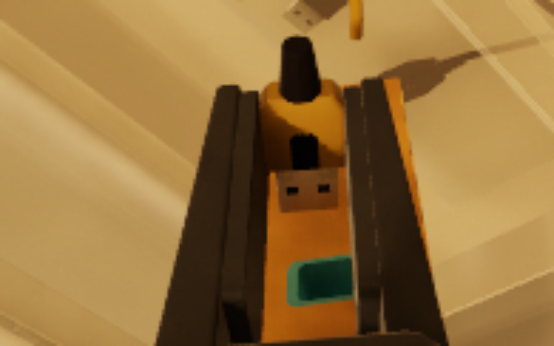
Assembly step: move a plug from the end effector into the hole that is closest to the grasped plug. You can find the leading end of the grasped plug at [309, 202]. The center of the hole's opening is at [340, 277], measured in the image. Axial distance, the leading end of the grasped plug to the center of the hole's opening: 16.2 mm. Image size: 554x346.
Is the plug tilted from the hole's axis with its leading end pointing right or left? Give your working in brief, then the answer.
Leading end at [309, 202]
30 mm back along its center line: [300, 86]
If it were straight, that would be at [280, 86]
The difference has a component of 19.0 px right
At about 5.71 px/mm, that's 19.0 / 5.71 = 3.3 mm
Its tail end leans asin(3.3 / 30) = 6° that way, so its leading end points left
Final answer: left

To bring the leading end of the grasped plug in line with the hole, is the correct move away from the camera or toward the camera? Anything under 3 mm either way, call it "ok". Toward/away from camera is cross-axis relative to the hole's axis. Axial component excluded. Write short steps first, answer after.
Leading end at [309, 202], hole at [340, 277]
Gap along the axis ≈ 16.2 mm
Pushed straight in, it lands at [322, 254]
Its miss has a component of 26.8 px away from the camera
Scale that way ≈ 3.78 px/mm
Offset = 26.8 / 3.78 = 7.1 mm
Final answer: toward

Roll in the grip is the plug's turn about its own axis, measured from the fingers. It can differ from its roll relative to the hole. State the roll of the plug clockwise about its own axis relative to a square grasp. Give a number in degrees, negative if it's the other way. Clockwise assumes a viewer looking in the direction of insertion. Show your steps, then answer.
Across its leading end, its midline runs from [279, 205] to [339, 200]
Square in the fingers, that would run from [279, 204] to [339, 200]
So it's rolled about 1° counterclockwise
Final answer: -1

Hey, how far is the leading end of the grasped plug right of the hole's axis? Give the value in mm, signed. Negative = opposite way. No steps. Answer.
-2.5

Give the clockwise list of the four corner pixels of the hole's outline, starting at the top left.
[297, 265], [381, 253], [385, 290], [296, 302]

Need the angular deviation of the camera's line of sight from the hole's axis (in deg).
38 deg
